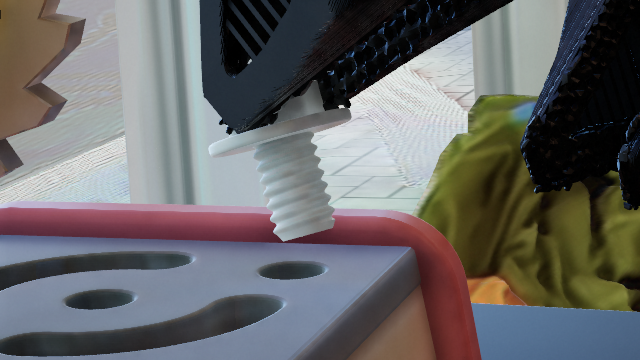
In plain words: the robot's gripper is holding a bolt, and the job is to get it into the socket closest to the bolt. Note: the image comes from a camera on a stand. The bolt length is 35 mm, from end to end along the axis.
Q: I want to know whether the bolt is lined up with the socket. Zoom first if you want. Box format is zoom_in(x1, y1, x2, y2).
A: zoom_in(220, 120, 460, 360)
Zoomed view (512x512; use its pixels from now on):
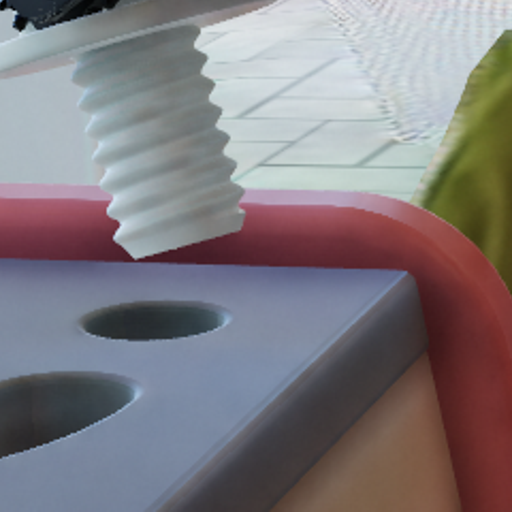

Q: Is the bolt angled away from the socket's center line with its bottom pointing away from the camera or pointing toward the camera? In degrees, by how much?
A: Toward, 14°

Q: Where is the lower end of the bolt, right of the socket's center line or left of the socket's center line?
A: Right

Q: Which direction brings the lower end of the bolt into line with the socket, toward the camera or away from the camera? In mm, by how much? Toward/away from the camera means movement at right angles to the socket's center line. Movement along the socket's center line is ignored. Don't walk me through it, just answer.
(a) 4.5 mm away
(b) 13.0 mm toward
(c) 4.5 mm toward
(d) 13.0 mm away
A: a

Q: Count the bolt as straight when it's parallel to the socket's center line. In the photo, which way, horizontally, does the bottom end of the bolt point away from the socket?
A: Right

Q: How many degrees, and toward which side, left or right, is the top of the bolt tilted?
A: 12 degrees, left
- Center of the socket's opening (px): x=154, y=321
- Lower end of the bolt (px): x=188, y=244
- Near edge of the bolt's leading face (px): x=185, y=245
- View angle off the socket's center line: 76°
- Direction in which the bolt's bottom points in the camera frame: [0.26, 0.96, -0.03]
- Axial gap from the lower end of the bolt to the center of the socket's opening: 9.5 mm
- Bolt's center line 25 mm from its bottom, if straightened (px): x=173, y=18
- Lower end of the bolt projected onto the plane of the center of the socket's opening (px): x=193, y=329
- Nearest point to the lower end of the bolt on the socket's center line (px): x=149, y=237
